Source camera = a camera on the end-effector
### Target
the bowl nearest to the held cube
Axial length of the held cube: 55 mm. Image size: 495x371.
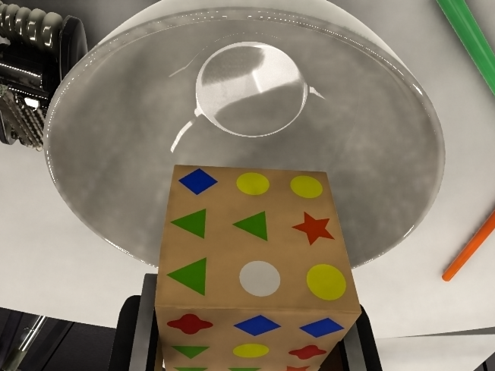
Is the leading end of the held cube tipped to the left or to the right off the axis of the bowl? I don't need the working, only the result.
Left

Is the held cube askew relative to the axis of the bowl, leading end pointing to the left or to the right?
Left

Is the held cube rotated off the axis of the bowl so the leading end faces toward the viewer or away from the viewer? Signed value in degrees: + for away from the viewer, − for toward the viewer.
5

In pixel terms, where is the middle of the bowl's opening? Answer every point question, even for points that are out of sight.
[244, 203]

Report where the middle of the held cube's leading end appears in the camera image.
[244, 216]

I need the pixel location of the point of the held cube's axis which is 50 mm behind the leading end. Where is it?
[250, 335]

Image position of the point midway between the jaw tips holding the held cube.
[248, 280]

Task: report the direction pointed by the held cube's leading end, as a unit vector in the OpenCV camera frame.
[-0.04, -0.75, 0.66]

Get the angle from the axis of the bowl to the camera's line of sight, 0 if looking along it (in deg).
51°

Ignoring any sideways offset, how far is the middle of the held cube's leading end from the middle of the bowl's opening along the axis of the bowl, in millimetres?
6.4 mm

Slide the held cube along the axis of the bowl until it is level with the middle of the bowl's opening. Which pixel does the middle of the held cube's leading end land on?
[245, 204]
